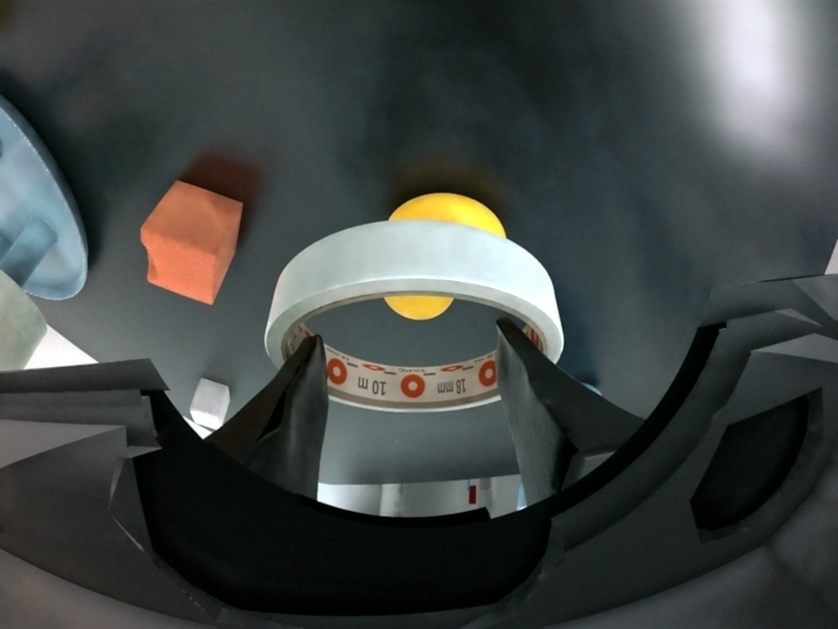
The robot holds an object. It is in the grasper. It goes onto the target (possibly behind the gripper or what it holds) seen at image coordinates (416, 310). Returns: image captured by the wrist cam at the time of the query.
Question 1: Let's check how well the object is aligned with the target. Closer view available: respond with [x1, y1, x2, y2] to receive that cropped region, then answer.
[210, 130, 680, 600]
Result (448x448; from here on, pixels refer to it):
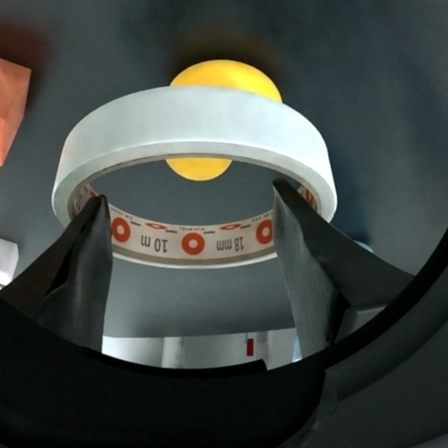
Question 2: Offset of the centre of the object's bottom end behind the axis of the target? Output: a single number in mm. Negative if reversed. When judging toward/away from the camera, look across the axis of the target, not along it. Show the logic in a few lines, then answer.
Leading end at (194, 178), target at (197, 171)
Gap along the axis ≈ 7.7 mm
Pushed straight on, it lands at (196, 160)
Its miss has a component of 10.9 px toward the viewer
Scale that way ≈ 1.76 px/mm
Offset = 10.9 / 1.76 = 6.2 mm
So: -6.2
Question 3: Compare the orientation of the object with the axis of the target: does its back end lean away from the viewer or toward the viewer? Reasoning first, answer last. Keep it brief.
If it were straight, the object would be seen about 53° from end-on
It's seen about 58° from end-on
Its back end leans 58 - 53 = 5° away from the viewer, so its leading end points toward the viewer
So: away
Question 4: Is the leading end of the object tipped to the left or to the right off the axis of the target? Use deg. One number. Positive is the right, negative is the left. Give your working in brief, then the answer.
Leading end at (194, 178)
10 mm back along its center line: (194, 204)
If it were straight, that would be at (192, 202)
The difference has a component of 2.1 px to the right
At about 3.08 px/mm, that's 2.1 / 3.08 = 0.7 mm
Its back end leans asin(0.7 / 10) = 4° that way, so its leading end points to the left
So: -4
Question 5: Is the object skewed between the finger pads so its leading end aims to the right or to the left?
right
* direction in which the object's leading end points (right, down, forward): [0.00, -0.85, 0.53]
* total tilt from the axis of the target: 7°
